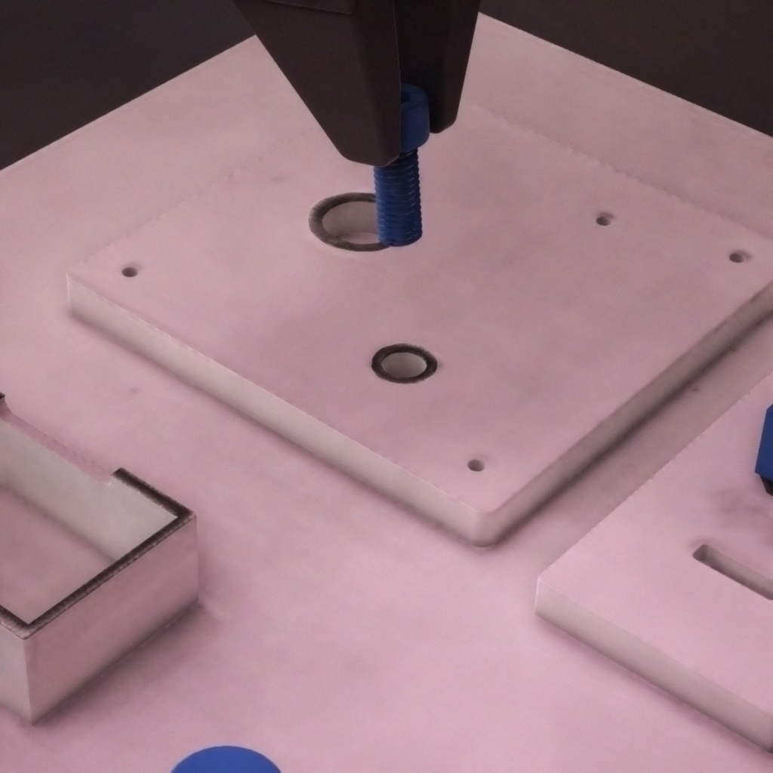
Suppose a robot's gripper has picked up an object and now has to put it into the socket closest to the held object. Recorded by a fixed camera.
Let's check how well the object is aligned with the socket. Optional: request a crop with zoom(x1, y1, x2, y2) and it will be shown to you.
zoom(220, 60, 640, 480)
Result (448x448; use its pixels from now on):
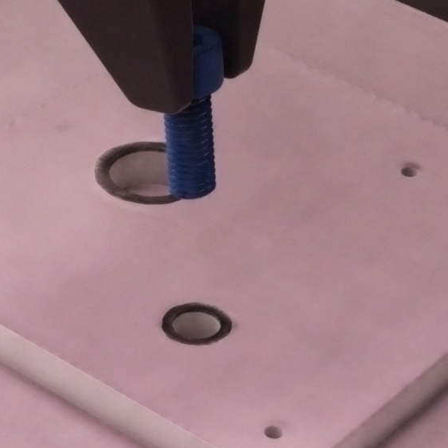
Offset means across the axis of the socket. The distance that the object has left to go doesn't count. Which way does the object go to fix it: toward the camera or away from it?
Away from the camera, 6.2 mm.
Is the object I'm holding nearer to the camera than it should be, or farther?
It's nearer than it should be.
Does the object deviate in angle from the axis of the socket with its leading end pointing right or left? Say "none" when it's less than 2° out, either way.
Right
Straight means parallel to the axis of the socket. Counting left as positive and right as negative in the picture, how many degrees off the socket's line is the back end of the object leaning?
6°
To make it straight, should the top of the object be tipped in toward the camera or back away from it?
It should be tipped 5 degrees in toward the camera.
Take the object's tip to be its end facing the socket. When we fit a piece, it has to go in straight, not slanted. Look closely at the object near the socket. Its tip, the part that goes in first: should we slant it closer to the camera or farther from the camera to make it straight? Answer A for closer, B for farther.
B
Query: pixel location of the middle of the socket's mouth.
(196, 323)
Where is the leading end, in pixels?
(192, 188)
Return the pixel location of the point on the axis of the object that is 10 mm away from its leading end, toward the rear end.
(189, 137)
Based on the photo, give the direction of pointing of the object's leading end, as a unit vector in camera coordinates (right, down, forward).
[0.06, 0.84, 0.55]
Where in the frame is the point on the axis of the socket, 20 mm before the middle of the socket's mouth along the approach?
(201, 235)
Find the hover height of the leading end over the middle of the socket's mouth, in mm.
34.2
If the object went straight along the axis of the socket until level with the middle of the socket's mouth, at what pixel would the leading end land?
(184, 344)
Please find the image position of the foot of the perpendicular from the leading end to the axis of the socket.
(205, 169)
